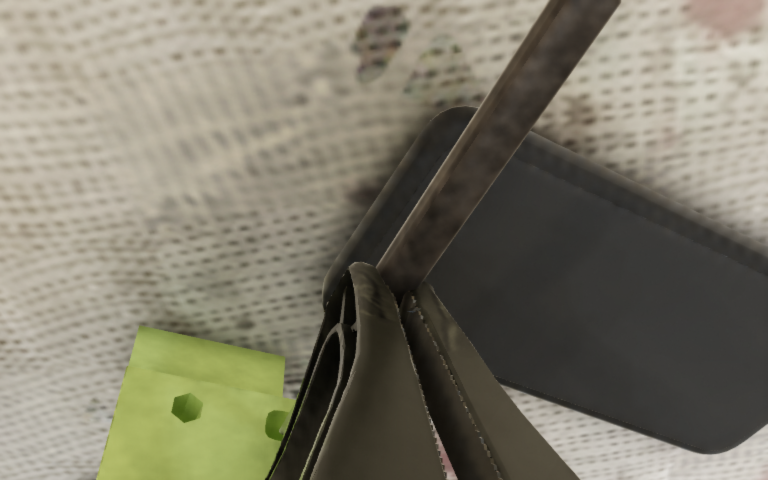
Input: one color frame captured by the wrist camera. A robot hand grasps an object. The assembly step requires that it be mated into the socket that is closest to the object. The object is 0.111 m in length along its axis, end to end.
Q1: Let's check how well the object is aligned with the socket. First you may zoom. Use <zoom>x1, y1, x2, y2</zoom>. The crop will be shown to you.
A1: <zoom>220, 370, 330, 480</zoom>
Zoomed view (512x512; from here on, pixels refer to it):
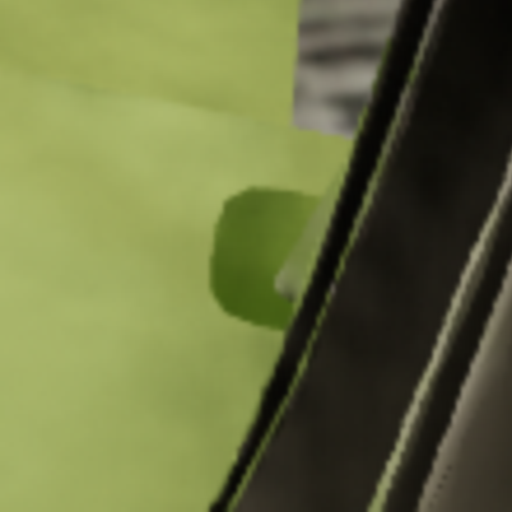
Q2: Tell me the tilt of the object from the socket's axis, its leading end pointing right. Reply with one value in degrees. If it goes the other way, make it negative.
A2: -5
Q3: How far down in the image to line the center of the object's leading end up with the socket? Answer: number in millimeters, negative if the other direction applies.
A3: -3
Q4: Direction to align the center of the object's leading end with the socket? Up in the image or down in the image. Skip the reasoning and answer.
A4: Up
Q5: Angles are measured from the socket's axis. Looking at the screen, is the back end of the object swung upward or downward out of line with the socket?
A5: upward
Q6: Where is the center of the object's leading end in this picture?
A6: (330, 295)
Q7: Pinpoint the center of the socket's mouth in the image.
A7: (301, 262)
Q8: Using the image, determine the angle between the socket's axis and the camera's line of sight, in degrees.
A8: 28°
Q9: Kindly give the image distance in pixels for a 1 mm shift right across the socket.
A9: 21.0
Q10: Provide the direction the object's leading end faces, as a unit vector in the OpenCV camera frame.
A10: [-0.43, 0.68, 0.60]
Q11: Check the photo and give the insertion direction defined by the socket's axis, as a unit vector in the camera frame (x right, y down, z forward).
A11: [-0.35, 0.58, 0.74]
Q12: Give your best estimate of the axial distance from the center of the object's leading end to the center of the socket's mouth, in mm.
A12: 3 mm
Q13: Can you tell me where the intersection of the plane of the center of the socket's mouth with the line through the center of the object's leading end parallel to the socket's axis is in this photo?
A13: (312, 323)
